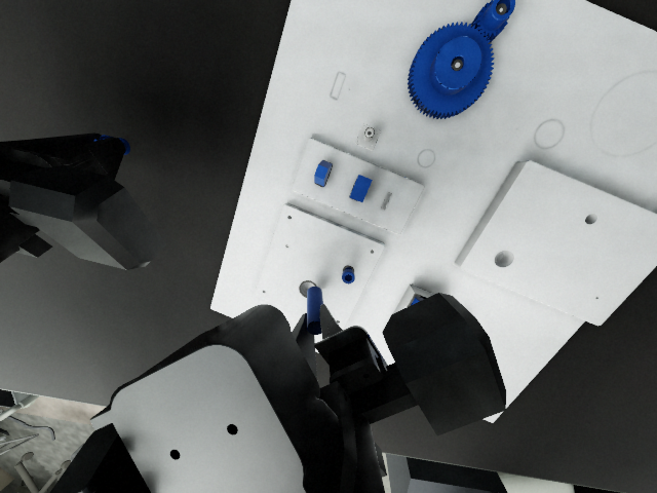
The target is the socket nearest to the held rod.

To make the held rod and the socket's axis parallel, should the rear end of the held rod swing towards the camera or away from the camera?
towards
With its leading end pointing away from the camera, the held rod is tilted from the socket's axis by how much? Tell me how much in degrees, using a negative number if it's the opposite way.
-5
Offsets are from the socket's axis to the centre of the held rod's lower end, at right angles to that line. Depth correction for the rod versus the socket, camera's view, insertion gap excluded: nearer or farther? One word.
farther
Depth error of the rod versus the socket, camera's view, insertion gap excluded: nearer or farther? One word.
nearer
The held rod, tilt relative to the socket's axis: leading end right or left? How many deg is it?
left, 14°
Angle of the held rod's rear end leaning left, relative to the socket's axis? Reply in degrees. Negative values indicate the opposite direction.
-14
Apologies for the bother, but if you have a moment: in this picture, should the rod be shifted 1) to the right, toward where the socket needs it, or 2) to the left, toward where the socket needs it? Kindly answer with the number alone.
2
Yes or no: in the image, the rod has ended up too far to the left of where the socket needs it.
No
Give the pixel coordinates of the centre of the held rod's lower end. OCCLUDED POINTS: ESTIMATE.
[314, 292]
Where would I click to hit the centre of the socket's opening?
[308, 289]
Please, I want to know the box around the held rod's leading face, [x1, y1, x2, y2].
[306, 285, 322, 298]
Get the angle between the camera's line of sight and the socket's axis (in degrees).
29°
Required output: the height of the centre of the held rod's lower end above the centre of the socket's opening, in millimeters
9.4 mm
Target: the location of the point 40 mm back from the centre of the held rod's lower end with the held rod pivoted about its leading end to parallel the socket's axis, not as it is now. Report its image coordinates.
[307, 314]
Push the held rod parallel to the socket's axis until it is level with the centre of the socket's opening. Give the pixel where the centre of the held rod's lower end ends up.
[315, 288]
